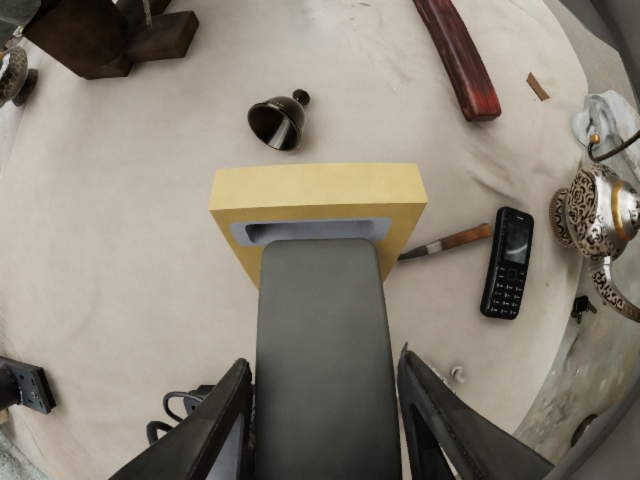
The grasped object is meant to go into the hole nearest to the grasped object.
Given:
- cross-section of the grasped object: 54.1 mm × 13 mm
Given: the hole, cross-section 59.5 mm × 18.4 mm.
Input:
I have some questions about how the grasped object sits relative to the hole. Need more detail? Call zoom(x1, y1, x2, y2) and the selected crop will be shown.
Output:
zoom(110, 120, 470, 480)
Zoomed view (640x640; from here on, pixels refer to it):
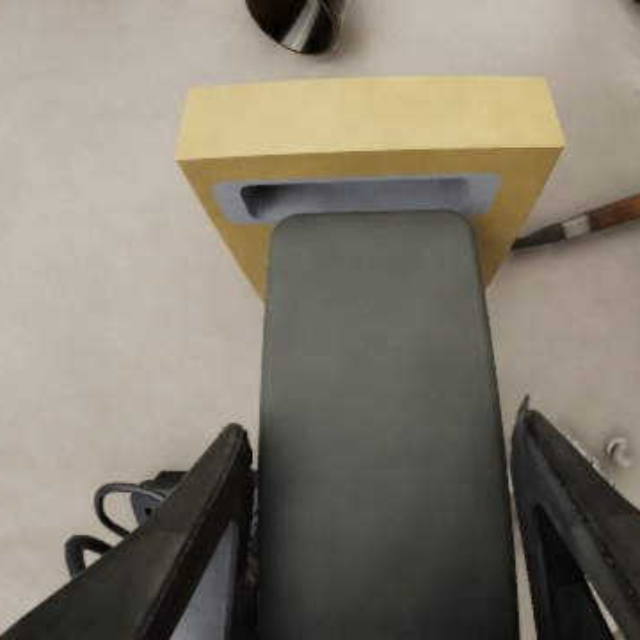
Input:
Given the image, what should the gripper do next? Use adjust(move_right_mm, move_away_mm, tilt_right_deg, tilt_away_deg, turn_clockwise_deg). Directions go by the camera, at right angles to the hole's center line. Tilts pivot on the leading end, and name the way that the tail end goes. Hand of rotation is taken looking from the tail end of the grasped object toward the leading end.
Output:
adjust(-4.0, -7.6, 0, 5, -1)
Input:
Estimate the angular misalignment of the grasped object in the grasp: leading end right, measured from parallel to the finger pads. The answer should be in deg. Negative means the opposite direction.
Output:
-1.4
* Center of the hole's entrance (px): (356, 200)
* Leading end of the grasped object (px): (371, 219)
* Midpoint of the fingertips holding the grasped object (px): (382, 440)
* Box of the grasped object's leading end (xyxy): [285, 205, 458, 233]
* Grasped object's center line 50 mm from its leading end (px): (379, 403)
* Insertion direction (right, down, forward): [-0.04, -0.88, 0.48]
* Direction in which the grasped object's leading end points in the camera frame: [-0.04, -0.83, 0.55]
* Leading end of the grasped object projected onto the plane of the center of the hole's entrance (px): (371, 213)
